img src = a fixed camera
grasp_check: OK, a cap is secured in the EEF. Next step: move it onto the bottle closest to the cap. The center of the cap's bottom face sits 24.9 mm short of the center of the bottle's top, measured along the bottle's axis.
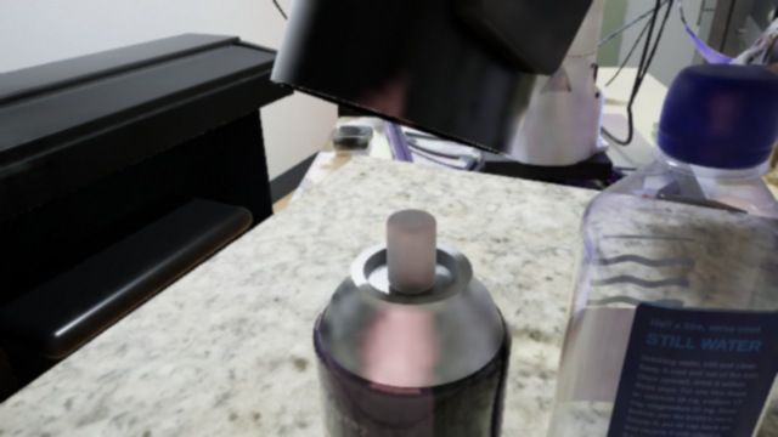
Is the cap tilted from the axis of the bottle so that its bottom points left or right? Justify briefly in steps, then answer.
Bottom at (391, 120)
20 mm back along its center line: (421, 25)
If it were straight, that would be at (389, 19)
The difference has a component of 32.3 px right
At about 5.05 px/mm, that's 32.3 / 5.05 = 6.4 mm
Its rear end leans asin(6.4 / 20) = 19° that way, so its bottom points left
Answer: left
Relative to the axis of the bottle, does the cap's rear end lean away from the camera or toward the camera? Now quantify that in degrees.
away, 19°
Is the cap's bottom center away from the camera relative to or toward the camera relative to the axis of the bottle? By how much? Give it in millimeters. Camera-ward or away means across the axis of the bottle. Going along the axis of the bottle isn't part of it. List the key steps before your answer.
Bottom at (391, 120), bottle at (411, 218)
Gap along the axis ≈ 24.9 mm
Pushed straight on, it lands at (393, 225)
Its miss has a component of 6.7 px toward the camera
Scale that way ≈ 2.0 px/mm
Offset = 6.7 / 2.0 = 3.4 mm
Answer: toward, 3.4 mm
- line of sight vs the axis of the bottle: 63°
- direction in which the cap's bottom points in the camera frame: [-0.31, 0.94, 0.15]
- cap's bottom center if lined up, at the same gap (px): (411, 115)
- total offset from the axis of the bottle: 5.4 mm
